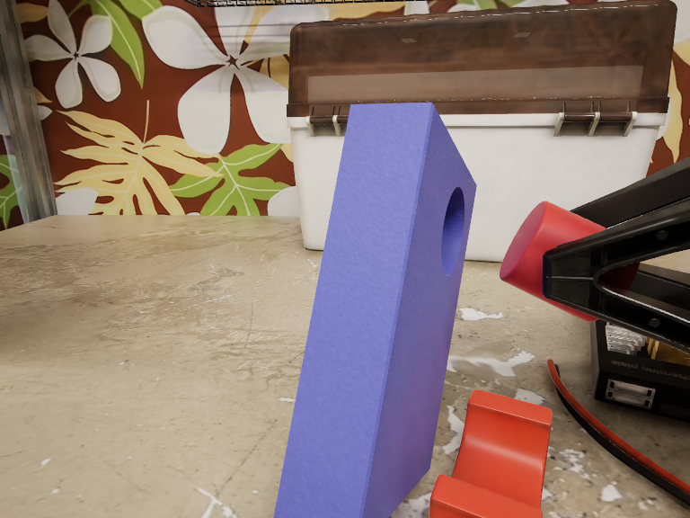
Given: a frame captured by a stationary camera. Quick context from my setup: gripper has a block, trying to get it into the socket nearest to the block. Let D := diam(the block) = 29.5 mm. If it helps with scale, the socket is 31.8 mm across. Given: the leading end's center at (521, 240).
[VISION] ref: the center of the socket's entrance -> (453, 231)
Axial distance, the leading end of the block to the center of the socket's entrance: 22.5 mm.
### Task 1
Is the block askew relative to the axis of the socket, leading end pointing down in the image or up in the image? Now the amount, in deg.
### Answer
up, 20°
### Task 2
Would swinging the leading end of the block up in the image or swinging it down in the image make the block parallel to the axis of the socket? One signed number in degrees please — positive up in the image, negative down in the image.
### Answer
-20
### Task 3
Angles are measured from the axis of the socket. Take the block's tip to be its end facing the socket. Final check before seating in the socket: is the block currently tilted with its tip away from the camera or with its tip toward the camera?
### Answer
It is tilted with its tip 16° toward the camera.
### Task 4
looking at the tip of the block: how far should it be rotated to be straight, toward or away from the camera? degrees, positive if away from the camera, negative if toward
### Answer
+16°
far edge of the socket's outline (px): (463, 232)
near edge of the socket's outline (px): (442, 230)
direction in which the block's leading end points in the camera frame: [-0.88, -0.45, 0.14]
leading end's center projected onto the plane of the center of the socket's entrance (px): (453, 232)
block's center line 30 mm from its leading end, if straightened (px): (627, 251)
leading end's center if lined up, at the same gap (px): (521, 239)
